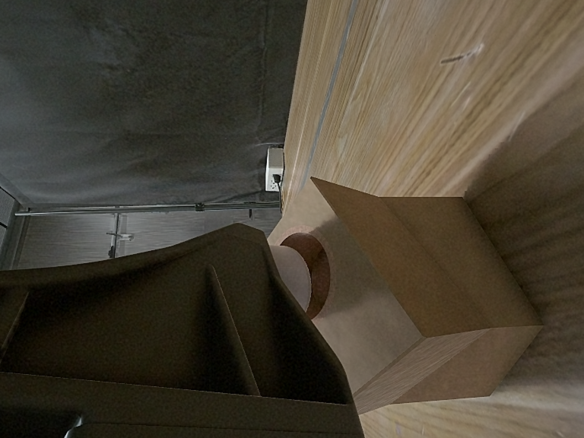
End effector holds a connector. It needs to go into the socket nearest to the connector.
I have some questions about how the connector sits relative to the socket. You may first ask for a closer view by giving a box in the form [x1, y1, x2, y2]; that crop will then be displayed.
[190, 190, 410, 410]
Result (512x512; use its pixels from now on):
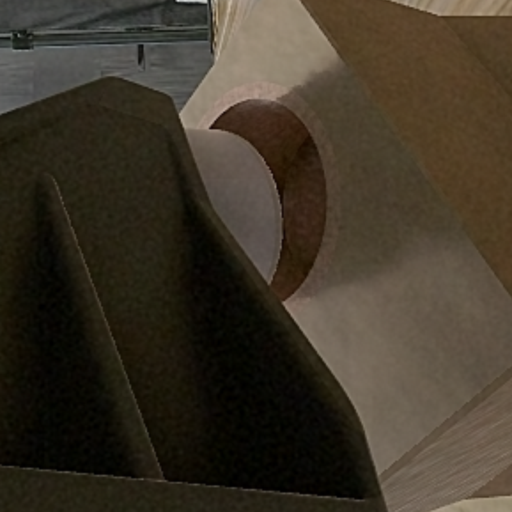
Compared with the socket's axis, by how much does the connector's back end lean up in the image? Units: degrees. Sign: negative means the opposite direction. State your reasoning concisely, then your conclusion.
Leading end at [217, 223]
10 mm back along its center line: [174, 225]
If it were straight, that would be at [173, 222]
The difference has a component of 2.9 px down in the image
At about 5.9 px/mm, that's 2.9 / 5.9 = 0.5 mm
Its back end leans asin(0.5 / 10) = 3° that way, so its leading end points up in the image
Final answer: -3
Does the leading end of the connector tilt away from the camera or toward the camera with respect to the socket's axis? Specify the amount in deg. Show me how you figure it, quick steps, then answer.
If it were straight, the connector would be seen about 50° from end-on
It's seen about 48° from end-on
Its back end leans 50 - 48 = 2° toward the camera, so its leading end points away from the camera
Final answer: away, 2 degrees
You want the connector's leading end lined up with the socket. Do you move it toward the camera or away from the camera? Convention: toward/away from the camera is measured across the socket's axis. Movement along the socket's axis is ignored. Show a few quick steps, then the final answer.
Leading end at [217, 223], socket at [249, 202]
Gap along the axis ≈ 1.9 mm
Pushed straight in, it lands at [225, 223]
Its miss has a component of 23.6 px away from the camera
Scale that way ≈ 3.66 px/mm
Offset = 23.6 / 3.66 = 6.4 mm
Final answer: toward
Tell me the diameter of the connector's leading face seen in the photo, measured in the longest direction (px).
189 px
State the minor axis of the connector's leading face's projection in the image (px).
124 px
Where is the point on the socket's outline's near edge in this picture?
[327, 203]
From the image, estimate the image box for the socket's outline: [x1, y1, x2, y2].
[185, 98, 326, 310]
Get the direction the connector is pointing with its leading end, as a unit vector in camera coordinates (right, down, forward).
[0.73, 0.09, 0.68]
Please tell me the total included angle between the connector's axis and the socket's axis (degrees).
3 degrees
